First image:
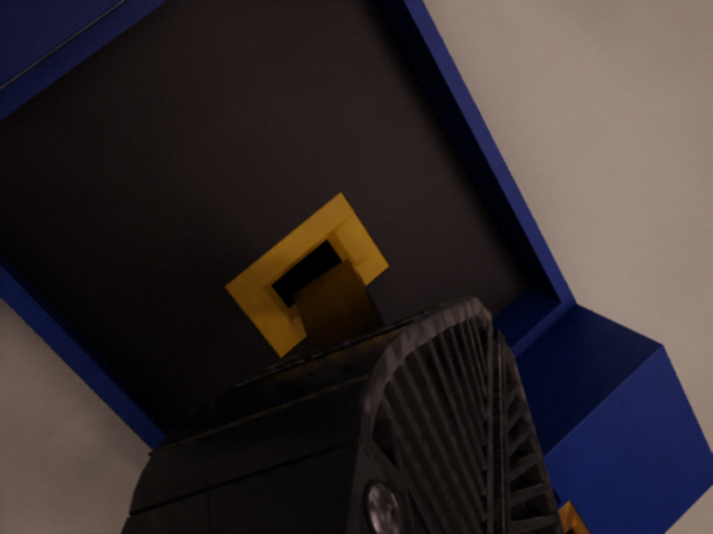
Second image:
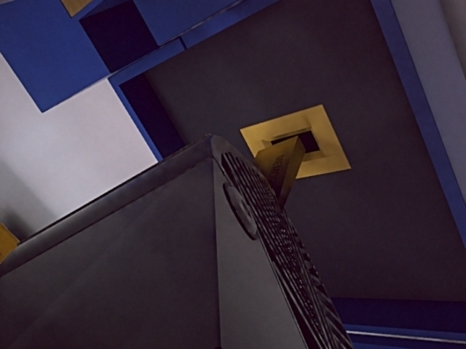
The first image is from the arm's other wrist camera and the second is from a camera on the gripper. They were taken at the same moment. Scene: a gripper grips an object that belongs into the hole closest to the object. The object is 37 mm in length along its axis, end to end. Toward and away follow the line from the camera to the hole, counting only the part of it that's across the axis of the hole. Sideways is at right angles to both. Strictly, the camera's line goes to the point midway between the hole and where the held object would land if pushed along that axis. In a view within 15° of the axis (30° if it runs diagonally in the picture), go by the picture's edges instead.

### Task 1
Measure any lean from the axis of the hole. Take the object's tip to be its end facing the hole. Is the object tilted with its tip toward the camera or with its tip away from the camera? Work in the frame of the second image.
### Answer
It's tilted 13° with its tip away from the camera.

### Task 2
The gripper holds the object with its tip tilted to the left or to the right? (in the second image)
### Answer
The tip is tilted to the left.

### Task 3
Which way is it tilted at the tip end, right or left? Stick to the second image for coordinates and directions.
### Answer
left

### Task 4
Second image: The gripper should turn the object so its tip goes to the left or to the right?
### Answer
So the tip goes to the right.

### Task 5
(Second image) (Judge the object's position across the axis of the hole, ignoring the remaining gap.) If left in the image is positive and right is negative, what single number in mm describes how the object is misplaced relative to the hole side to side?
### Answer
+2 mm

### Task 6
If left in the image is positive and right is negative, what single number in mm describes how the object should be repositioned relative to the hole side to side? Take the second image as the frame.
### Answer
-2 mm

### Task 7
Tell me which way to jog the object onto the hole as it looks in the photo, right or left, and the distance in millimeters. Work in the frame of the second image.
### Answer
Right, 2 millimeters
